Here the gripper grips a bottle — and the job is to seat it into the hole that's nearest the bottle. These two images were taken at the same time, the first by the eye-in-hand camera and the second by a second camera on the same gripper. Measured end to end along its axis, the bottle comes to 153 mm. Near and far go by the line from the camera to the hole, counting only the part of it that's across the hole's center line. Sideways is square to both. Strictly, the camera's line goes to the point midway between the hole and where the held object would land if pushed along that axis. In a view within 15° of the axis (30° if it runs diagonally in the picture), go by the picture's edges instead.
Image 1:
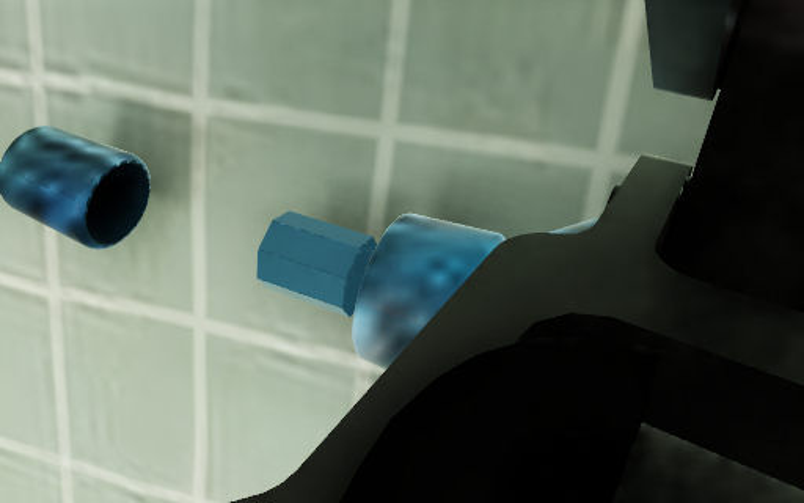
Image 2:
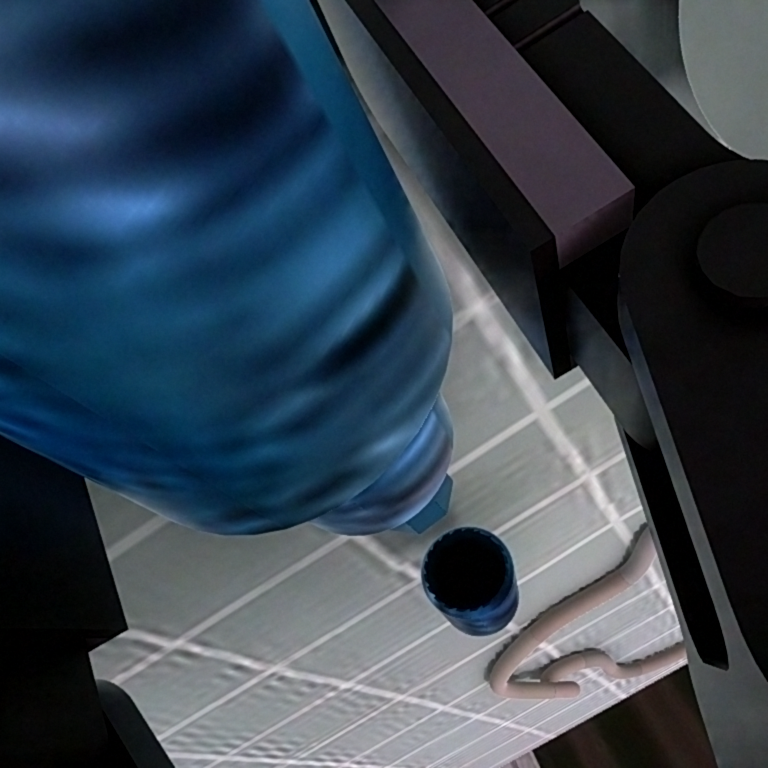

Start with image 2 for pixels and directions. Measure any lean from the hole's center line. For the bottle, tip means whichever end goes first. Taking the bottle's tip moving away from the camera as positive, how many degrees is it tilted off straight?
4.2°

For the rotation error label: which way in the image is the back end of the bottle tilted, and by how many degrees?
Left, 6.6°

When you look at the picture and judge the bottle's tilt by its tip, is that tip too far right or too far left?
The tip is too far right.

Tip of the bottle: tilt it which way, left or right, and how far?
6.6° to the left

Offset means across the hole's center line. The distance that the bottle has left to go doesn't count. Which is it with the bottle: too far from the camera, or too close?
Too far from the camera, 4.2 mm.

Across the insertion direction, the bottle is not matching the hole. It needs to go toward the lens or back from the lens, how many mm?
Toward the lens, 4.2 mm.

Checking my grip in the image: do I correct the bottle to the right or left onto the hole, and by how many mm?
Right, 2.1 mm

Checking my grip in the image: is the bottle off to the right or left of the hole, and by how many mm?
Left, 2.1 mm
